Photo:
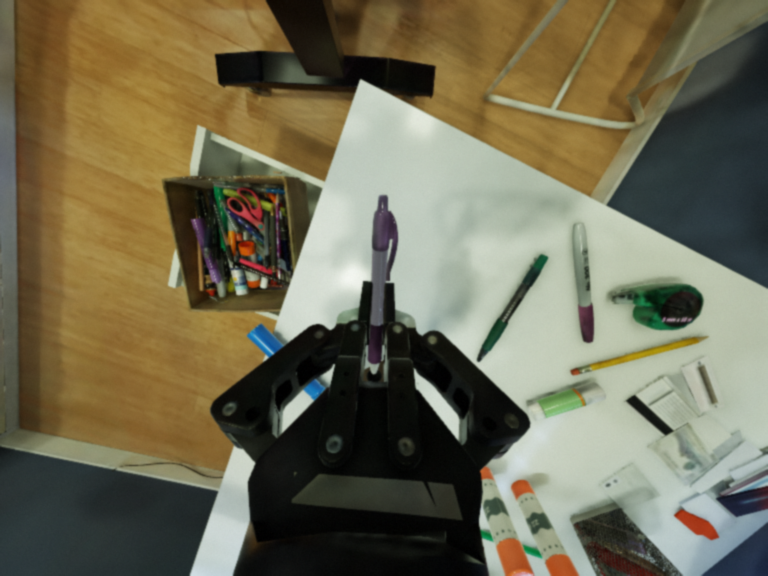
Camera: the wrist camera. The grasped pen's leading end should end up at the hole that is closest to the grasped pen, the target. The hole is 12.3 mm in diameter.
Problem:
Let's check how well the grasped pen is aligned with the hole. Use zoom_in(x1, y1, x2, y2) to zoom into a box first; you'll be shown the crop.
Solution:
zoom_in(330, 320, 430, 420)
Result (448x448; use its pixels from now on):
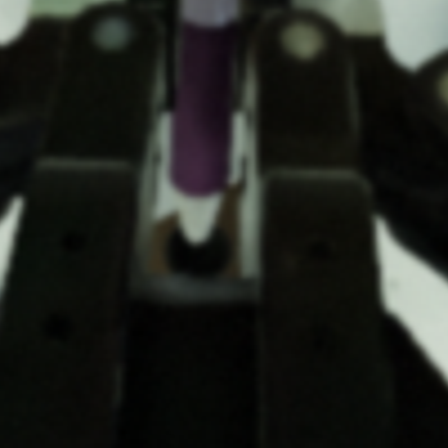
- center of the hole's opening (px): [197, 250]
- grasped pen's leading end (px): [196, 235]
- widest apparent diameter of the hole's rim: 62 px
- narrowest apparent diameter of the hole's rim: 56 px
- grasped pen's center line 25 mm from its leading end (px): [201, 135]
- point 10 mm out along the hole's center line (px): [199, 224]
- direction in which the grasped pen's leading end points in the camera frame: [-0.06, 0.87, 0.49]
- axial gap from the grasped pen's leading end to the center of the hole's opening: 15.1 mm
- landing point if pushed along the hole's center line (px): [194, 275]
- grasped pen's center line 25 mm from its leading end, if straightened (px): [199, 159]

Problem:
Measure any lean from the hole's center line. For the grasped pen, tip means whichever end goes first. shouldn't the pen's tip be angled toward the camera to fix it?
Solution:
no

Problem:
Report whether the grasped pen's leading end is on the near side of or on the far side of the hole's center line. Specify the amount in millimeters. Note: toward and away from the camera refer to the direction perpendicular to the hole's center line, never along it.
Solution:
5.2 mm to the near side

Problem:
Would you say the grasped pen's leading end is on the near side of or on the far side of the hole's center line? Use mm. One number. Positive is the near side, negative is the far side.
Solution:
5.2
